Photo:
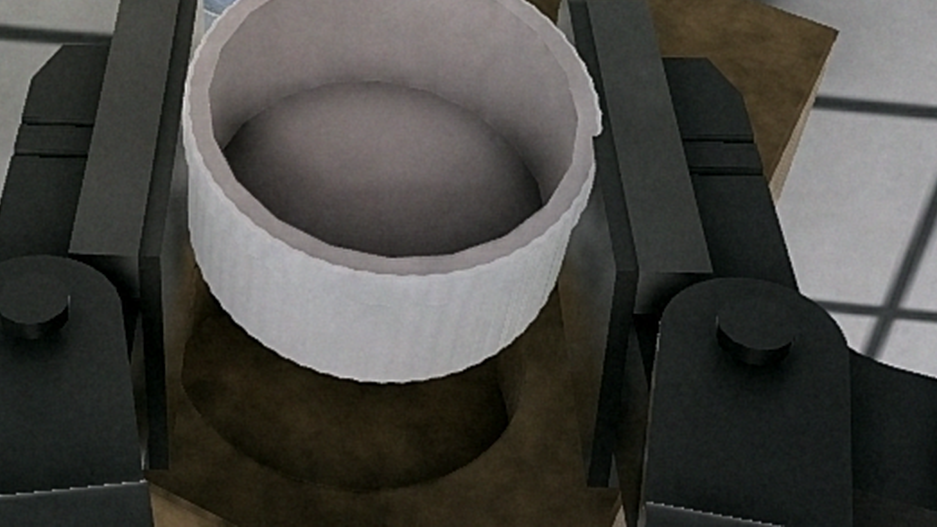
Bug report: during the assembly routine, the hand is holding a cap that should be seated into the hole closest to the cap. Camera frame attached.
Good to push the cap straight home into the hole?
Not yet. Swing the cap's back end 8 degrees further from the camera, pivoting on its leading end. Move the cap 1 mm to the left and 2 mm further from the camera. Then slide it straight in.
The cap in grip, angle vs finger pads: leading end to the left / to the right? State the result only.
left
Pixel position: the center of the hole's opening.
[348, 341]
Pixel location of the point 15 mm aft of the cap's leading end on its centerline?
[390, 116]
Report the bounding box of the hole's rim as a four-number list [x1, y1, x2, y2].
[171, 211, 525, 490]
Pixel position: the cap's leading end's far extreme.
[395, 85]
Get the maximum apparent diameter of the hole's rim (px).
358 px
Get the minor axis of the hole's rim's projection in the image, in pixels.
274 px
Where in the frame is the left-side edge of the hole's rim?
[174, 310]
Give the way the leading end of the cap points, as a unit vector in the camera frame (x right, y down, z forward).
[0.00, 0.66, 0.75]
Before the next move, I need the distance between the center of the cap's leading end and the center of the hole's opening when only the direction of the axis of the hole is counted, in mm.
17 mm
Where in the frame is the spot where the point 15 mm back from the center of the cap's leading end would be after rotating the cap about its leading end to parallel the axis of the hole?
[394, 96]
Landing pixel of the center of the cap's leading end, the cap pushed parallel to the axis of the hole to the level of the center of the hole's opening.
[351, 358]
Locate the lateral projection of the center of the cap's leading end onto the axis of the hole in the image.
[369, 210]
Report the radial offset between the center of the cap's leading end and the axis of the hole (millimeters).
2 mm
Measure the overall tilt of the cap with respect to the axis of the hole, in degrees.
8 degrees
